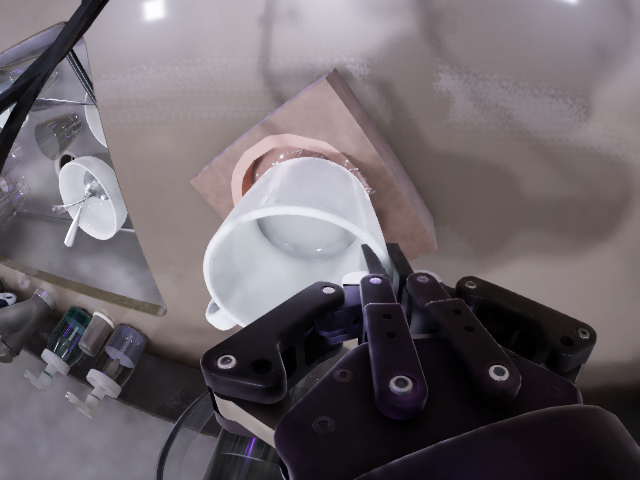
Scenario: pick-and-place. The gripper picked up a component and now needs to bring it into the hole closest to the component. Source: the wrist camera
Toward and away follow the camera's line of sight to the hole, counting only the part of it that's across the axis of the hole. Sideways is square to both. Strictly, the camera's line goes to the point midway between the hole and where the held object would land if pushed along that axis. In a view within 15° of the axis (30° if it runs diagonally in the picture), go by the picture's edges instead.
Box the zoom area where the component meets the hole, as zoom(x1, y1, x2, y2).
zoom(190, 110, 440, 360)
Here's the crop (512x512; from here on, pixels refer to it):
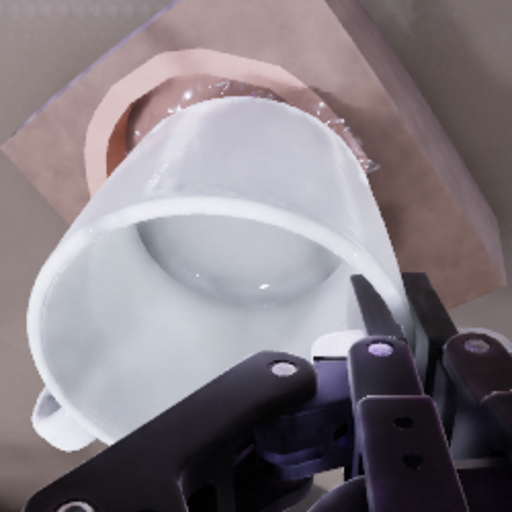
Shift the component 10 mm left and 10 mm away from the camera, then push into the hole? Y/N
No. Swing the component's rear end 6° left and 3° away from the camera, pivoting on its leading end. Then make that move, and slide it straight in.
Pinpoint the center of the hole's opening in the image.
[219, 190]
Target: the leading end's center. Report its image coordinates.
[248, 202]
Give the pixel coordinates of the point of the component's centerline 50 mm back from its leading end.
[229, 311]
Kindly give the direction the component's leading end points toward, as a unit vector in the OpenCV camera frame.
[0.07, -0.61, 0.79]
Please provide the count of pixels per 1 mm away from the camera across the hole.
2.5
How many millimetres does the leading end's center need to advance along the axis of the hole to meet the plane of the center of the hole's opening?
14 mm
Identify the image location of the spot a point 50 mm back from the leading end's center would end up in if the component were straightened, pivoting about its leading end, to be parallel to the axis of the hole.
[206, 310]
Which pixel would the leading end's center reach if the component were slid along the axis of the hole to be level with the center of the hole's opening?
[257, 179]
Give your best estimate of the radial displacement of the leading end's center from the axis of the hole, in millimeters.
14 mm
